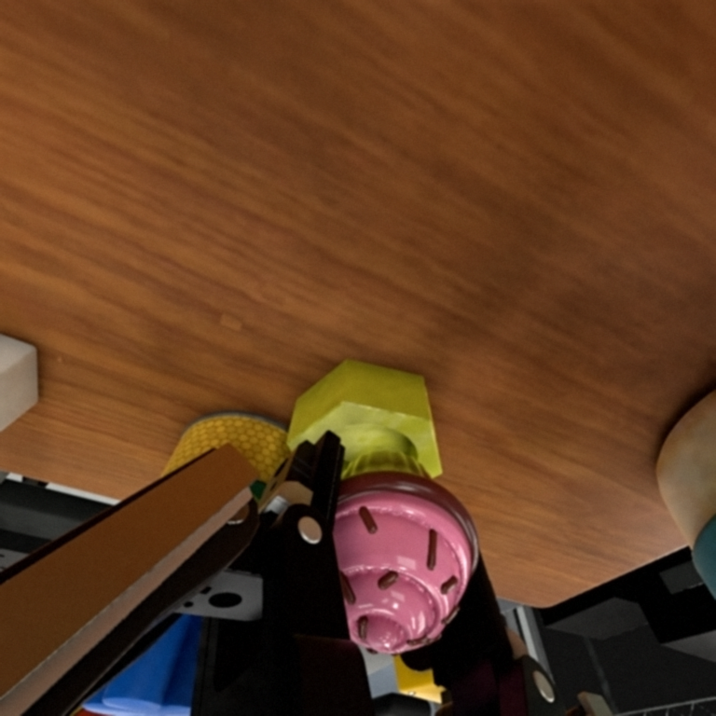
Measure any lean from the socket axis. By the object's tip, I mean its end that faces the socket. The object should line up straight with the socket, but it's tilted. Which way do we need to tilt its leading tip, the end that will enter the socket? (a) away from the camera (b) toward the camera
b

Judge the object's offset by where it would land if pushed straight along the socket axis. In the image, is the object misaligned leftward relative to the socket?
No

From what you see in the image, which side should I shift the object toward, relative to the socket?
The left

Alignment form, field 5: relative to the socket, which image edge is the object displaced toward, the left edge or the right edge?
Right edge
